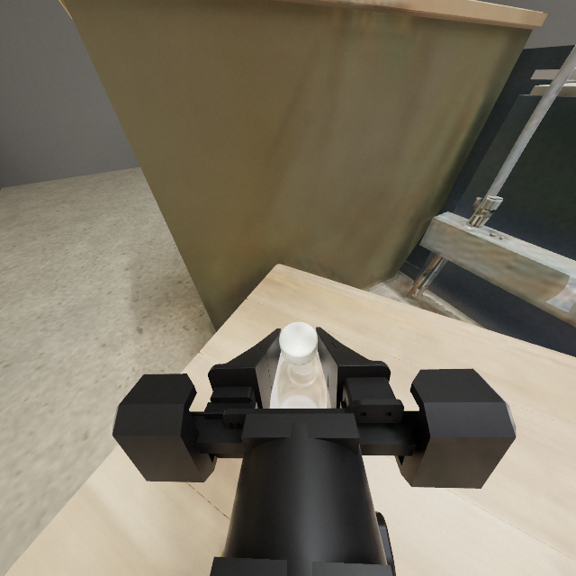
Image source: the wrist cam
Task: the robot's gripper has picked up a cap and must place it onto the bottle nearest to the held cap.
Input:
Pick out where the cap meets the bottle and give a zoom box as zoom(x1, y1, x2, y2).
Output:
zoom(240, 310, 340, 410)
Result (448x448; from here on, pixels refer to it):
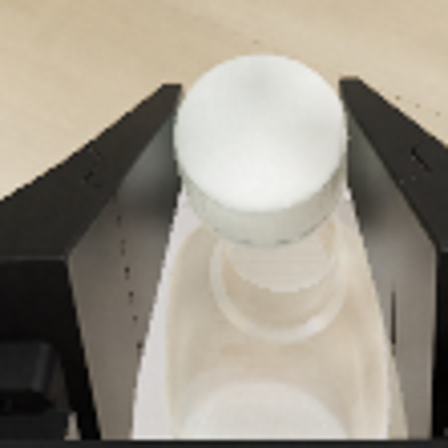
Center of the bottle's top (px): (281, 231)
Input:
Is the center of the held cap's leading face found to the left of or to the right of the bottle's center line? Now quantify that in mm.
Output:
Left, 4.2 mm
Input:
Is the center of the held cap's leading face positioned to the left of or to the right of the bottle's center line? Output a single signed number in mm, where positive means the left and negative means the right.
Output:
+4.2
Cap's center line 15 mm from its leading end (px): (260, 137)
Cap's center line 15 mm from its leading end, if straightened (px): (265, 130)
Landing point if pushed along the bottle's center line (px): (262, 201)
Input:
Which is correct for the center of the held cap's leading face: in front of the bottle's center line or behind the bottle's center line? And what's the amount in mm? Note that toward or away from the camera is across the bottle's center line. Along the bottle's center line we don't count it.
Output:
Behind, 6.3 mm
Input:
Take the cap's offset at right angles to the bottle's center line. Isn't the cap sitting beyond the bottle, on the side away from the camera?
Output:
Yes
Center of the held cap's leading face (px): (264, 170)
